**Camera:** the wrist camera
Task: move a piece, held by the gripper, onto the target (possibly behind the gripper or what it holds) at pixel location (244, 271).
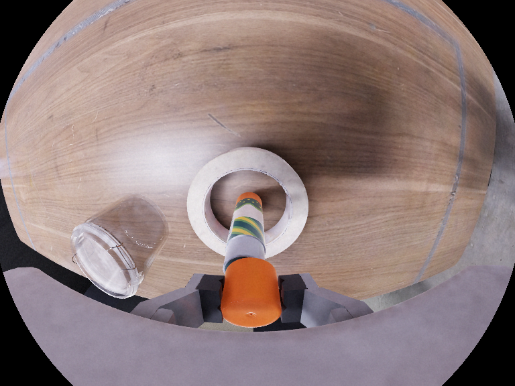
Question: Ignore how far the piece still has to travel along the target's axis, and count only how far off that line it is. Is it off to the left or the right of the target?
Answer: right
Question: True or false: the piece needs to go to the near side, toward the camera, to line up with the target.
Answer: False
